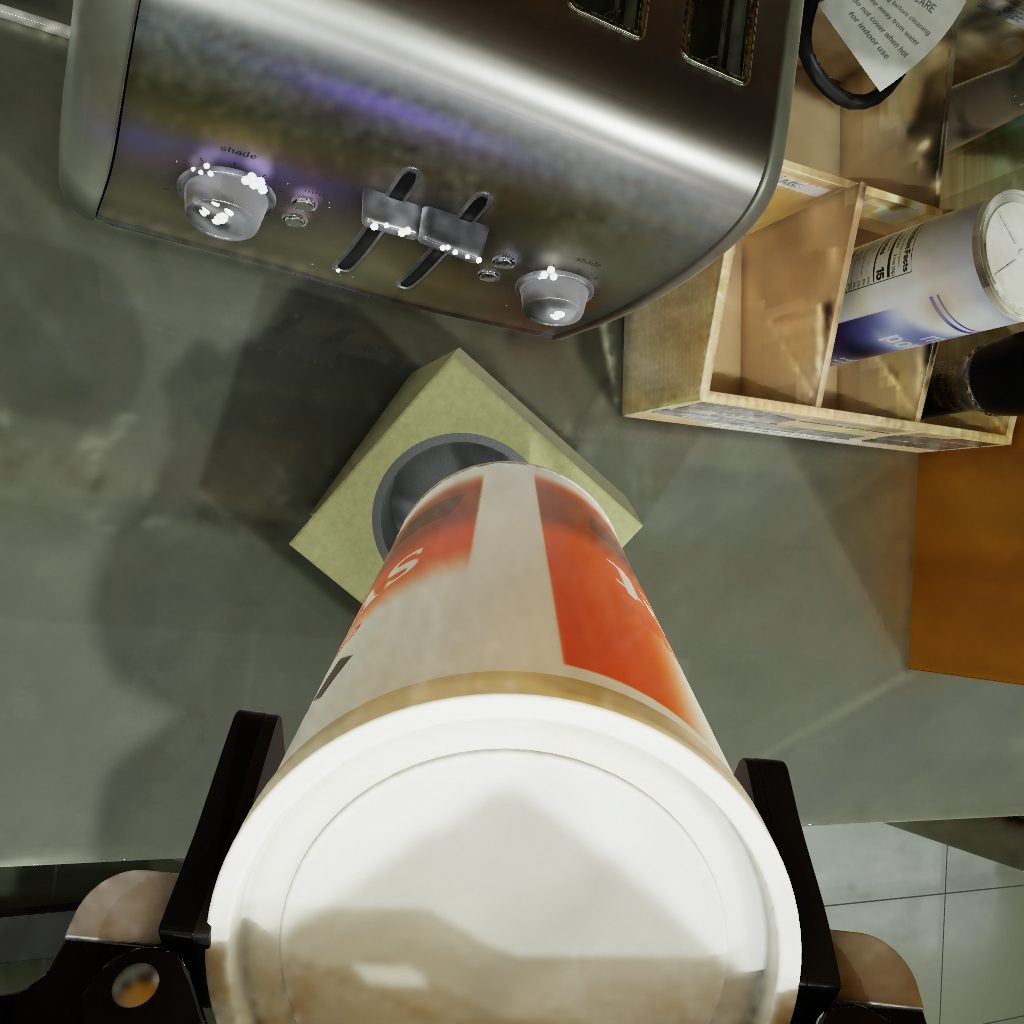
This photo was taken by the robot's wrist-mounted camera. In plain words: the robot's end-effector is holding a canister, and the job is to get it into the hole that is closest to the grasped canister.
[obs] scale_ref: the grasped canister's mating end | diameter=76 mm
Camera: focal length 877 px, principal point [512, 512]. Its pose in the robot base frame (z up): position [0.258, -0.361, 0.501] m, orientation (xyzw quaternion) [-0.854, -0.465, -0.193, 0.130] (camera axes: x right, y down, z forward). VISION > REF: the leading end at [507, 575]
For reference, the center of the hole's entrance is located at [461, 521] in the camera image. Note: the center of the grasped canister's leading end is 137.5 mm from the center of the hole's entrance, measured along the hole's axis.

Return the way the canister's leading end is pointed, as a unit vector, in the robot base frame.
[0.02, 0.50, -0.86]

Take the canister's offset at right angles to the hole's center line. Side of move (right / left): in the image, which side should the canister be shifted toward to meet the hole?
Left

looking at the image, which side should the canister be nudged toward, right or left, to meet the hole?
left

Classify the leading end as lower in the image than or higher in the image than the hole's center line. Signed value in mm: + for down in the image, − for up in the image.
-17.0

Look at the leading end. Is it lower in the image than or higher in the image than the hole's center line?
Higher

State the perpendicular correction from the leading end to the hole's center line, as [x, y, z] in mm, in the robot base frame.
[3.8, -23.8, -14.2]

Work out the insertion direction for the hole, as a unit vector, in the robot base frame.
[0.00, 0.51, -0.86]

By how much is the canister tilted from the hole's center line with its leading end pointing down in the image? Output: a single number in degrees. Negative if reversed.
1
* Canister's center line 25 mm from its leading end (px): [506, 599]
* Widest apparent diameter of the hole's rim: 161 px
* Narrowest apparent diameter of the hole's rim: 155 px
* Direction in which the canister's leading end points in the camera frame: [0.00, -0.22, 0.98]
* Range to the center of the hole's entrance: 42.6 cm
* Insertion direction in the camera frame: [0.00, -0.24, 0.97]
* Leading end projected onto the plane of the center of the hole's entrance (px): [507, 487]
